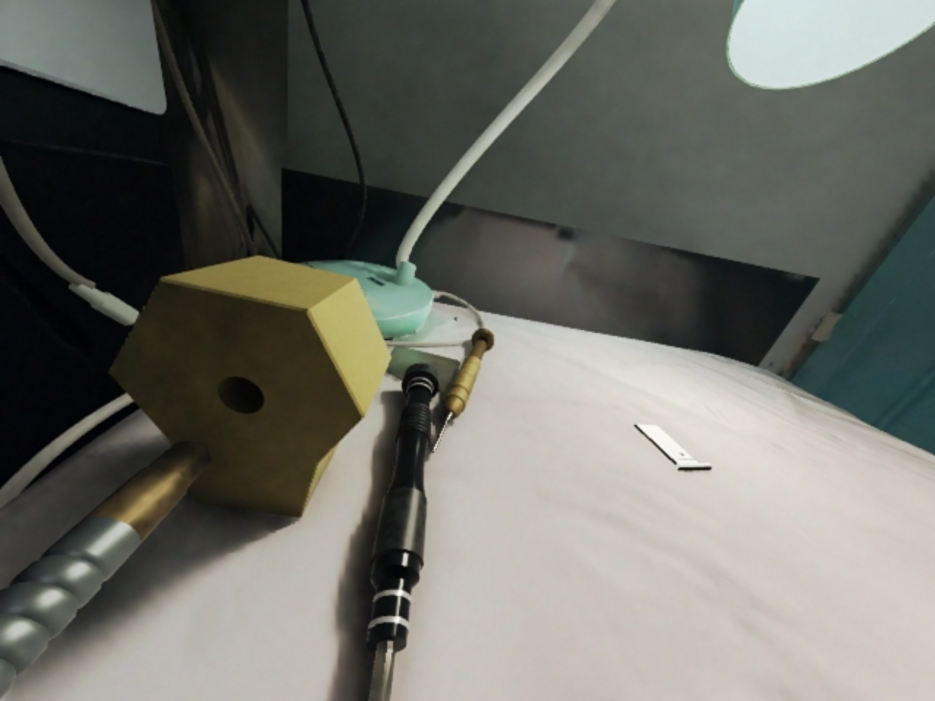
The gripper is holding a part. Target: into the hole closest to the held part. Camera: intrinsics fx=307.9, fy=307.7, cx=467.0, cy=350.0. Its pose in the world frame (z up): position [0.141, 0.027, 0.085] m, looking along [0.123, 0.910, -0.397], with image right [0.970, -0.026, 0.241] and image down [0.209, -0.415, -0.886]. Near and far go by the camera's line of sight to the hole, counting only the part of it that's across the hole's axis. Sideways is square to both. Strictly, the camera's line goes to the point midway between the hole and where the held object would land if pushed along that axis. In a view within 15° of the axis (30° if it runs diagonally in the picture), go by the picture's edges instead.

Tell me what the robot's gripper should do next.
Tilt the part's tail end 2.1° to the far side, pivoting on its leading end. Shift the part 2.1 mm toward the top of the picture and 9.4 mm to the near side. Then slide it straight in.
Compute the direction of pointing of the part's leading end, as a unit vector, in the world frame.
[-0.05, 1.00, -0.01]
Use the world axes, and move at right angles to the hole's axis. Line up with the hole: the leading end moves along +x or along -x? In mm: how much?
4.0 mm +x
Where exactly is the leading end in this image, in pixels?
(196, 450)
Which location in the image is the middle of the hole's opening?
(241, 395)
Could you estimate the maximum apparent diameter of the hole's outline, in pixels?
49
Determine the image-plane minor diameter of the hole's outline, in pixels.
34
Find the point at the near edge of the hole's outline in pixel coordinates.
(254, 383)
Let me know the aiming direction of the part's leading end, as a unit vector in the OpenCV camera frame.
[-0.08, -0.42, 0.91]
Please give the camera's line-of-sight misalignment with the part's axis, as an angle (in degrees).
52.3
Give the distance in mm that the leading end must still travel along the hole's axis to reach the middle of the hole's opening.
8.2 mm
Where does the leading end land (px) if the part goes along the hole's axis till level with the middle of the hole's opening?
(224, 424)
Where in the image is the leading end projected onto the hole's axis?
(213, 419)
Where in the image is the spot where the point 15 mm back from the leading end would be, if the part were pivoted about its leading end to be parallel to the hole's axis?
(122, 517)
